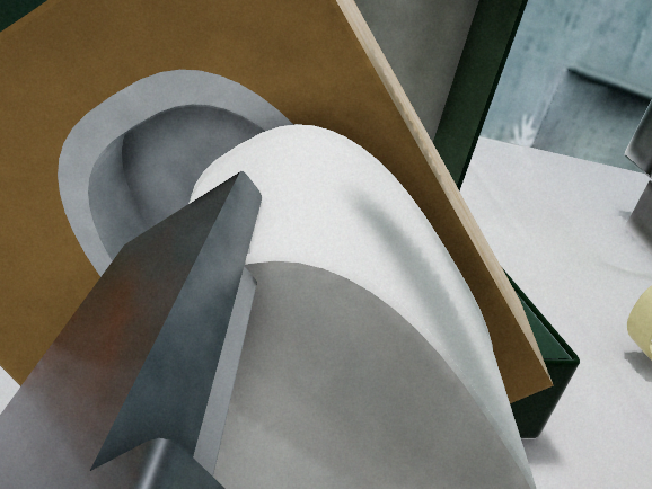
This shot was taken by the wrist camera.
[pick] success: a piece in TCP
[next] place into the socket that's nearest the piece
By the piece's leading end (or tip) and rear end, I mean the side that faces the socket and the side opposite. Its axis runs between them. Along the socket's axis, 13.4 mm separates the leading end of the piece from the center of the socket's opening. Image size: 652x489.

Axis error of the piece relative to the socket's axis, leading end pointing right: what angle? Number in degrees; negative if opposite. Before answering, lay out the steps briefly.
Leading end at [350, 299]
30 mm back along its center line: [352, 415]
If it were straight, that would be at [349, 414]
The difference has a component of 3.6 px right
At about 7.0 px/mm, that's 3.6 / 7.0 = 0.5 mm
Its rear end leans asin(0.5 / 30) = 1° that way, so its leading end points left
=> -1

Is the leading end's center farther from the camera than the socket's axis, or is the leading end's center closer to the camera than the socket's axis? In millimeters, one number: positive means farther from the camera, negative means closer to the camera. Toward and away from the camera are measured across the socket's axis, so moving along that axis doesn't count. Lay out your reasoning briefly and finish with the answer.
Leading end at [350, 299], socket at [253, 280]
Gap along the axis ≈ 13.4 mm
Pushed straight in, it lands at [350, 262]
Its miss has a component of 30.5 px closer to the camera
Scale that way ≈ 4.31 px/mm
Offset = 30.5 / 4.31 = 7.1 mm
=> -7.1

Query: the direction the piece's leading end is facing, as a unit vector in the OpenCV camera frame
[0.00, -0.45, 0.89]

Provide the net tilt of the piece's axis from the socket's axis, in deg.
1 degree
